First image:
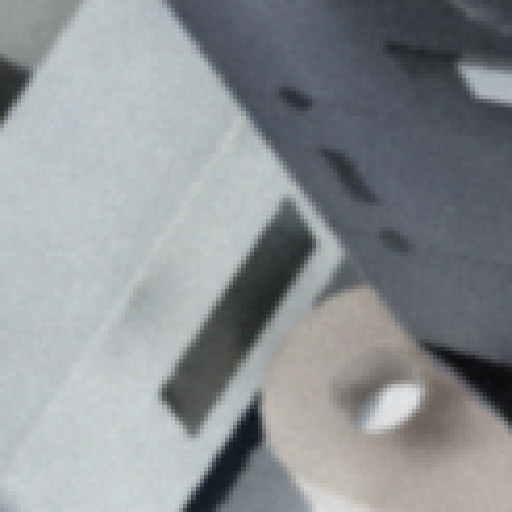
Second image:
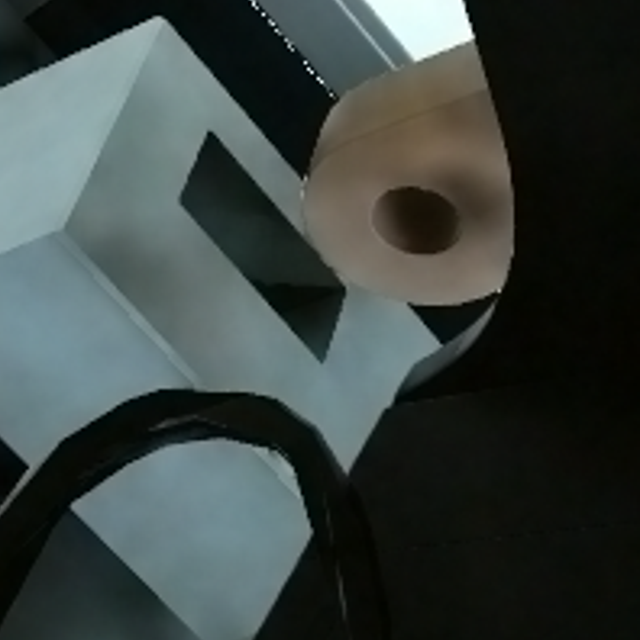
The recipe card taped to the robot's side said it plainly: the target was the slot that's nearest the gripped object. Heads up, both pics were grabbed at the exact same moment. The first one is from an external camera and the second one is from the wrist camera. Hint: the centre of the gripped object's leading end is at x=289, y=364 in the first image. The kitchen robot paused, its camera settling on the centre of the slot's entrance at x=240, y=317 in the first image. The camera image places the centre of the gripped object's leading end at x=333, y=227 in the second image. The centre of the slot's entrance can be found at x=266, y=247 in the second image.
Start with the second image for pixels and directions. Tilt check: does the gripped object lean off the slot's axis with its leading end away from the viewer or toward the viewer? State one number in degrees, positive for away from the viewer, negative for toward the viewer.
-0.4

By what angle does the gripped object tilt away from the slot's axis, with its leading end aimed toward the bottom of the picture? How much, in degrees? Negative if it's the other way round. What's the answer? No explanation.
0.9

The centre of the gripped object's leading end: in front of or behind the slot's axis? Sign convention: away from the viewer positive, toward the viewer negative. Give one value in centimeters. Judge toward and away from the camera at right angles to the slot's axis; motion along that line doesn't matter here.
0.21

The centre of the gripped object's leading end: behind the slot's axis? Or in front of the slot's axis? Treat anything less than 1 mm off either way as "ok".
Behind

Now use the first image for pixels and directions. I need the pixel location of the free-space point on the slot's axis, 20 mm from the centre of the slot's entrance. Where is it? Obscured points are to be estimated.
x=444, y=406

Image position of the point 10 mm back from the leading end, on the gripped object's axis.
x=392, y=409

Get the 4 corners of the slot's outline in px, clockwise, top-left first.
x=288, y=192, x=318, y=244, x=193, y=439, x=157, y=394

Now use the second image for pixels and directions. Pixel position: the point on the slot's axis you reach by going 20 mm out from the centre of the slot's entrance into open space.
x=458, y=171

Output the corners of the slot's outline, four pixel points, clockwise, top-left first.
x=209, y=127, x=347, y=288, x=323, y=366, x=177, y=201

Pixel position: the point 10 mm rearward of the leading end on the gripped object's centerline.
x=428, y=187

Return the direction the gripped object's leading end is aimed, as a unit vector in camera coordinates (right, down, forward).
[-0.83, 0.40, 0.39]

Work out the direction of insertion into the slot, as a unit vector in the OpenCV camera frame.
[-0.83, 0.39, 0.40]

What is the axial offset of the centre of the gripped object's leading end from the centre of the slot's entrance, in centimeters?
0.56

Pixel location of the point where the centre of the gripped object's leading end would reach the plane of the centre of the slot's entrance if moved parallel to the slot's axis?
x=281, y=247

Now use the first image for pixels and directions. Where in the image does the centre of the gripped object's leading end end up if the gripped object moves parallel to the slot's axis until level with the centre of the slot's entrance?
x=235, y=340
